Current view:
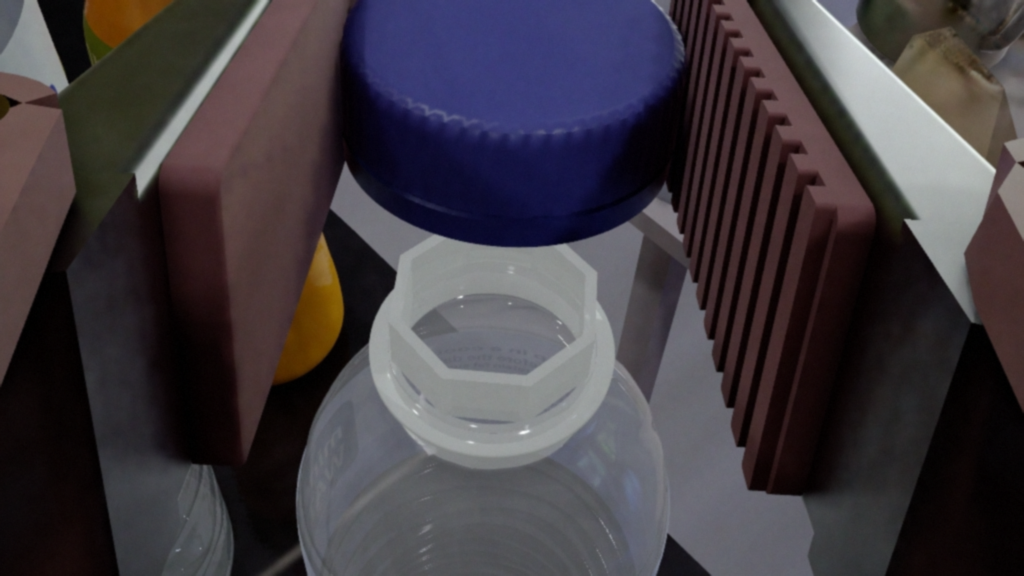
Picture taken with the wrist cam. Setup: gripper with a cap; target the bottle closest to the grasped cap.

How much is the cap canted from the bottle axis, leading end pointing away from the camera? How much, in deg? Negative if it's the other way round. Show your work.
If it were straight, the cap would be seen about 45° from end-on
It's seen about 54° from end-on
Its tail end leans 54 - 45 = 9° further from the camera, so its leading end points nearer to the camera
Answer: -9

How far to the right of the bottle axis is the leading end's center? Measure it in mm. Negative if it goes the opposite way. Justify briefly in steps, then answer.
Leading end at (507, 139), bottle at (495, 296)
Gap along the axis ≈ 29.7 mm
Pushed straight on, it lands at (496, 319)
Its miss has a component of 2.9 px to the right
Scale that way ≈ 8.44 px/mm
Offset = 2.9 / 8.44 = 0.3 mm
Answer: 0.3

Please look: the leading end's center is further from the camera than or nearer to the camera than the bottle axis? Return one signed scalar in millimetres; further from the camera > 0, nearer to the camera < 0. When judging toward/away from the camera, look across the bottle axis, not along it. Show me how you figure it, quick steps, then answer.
Leading end at (507, 139), bottle at (495, 296)
Gap along the axis ≈ 29.7 mm
Pushed straight on, it lands at (496, 319)
Its miss has a component of 22.6 px nearer to the camera
Scale that way ≈ 6.82 px/mm
Offset = 22.6 / 6.82 = 3.3 mm
Answer: -3.3

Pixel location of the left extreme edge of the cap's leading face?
(343, 128)

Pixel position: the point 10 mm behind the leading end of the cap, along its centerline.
(514, 47)

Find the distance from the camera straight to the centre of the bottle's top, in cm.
12.8 cm

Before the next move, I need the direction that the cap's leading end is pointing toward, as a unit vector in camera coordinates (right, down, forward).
[-0.06, 0.72, 0.69]

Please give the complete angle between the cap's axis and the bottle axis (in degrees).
9 degrees
